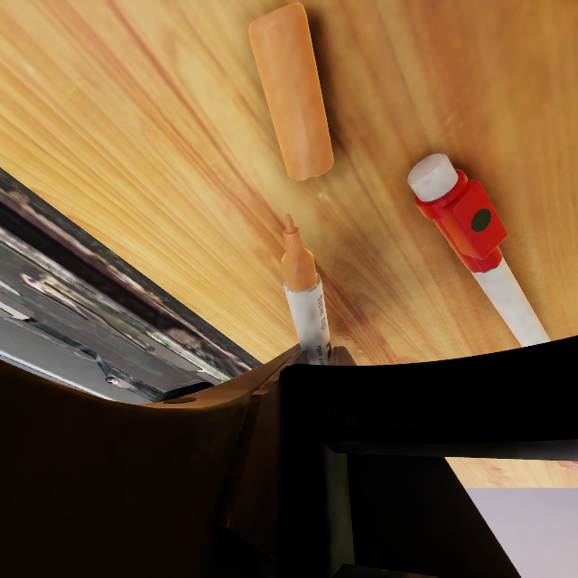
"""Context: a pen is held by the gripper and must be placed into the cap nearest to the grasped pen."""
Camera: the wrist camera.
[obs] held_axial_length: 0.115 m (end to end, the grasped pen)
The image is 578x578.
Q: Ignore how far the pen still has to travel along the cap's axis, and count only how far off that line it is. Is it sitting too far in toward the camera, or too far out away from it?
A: Too far in toward the camera
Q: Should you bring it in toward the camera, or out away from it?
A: Out away from it
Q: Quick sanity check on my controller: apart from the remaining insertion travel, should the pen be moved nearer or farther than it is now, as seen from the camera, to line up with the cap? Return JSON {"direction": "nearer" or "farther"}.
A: {"direction": "farther"}
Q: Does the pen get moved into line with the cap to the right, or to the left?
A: right
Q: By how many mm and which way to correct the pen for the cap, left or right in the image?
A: 9 mm right
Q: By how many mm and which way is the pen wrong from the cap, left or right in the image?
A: 9 mm left
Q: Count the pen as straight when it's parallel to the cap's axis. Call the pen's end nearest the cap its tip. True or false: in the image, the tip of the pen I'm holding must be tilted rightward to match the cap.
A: False
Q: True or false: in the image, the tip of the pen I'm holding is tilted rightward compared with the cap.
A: True
